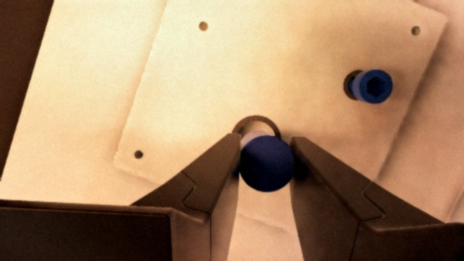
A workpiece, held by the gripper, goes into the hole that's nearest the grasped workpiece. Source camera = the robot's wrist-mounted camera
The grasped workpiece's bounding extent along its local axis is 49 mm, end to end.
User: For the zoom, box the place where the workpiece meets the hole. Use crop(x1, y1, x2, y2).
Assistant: crop(190, 100, 310, 220)
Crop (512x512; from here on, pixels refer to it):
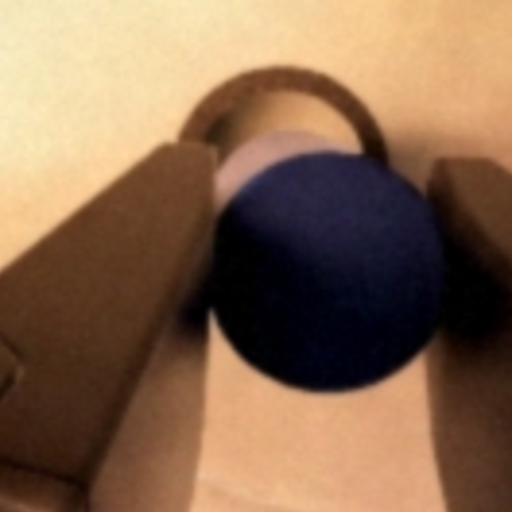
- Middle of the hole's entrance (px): (280, 174)
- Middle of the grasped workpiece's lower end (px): (290, 211)
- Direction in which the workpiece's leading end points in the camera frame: [0.02, -0.03, 1.00]
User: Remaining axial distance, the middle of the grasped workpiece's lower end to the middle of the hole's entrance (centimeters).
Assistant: Hard to tell when looking along the axis: probably 0.10 to 1.70 cm. A look from the side would settle it.
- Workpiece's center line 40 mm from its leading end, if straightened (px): (327, 318)
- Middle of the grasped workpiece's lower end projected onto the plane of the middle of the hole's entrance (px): (286, 198)
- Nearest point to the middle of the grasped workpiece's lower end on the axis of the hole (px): (284, 185)
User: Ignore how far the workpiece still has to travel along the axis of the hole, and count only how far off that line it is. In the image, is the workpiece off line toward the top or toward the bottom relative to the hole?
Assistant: Toward the bottom
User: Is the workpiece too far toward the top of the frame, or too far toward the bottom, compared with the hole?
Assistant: Too far toward the bottom
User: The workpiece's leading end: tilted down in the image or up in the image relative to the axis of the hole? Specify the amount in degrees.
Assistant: Down, 6 degrees
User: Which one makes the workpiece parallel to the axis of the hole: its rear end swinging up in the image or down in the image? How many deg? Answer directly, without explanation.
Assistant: Down, 6 degrees
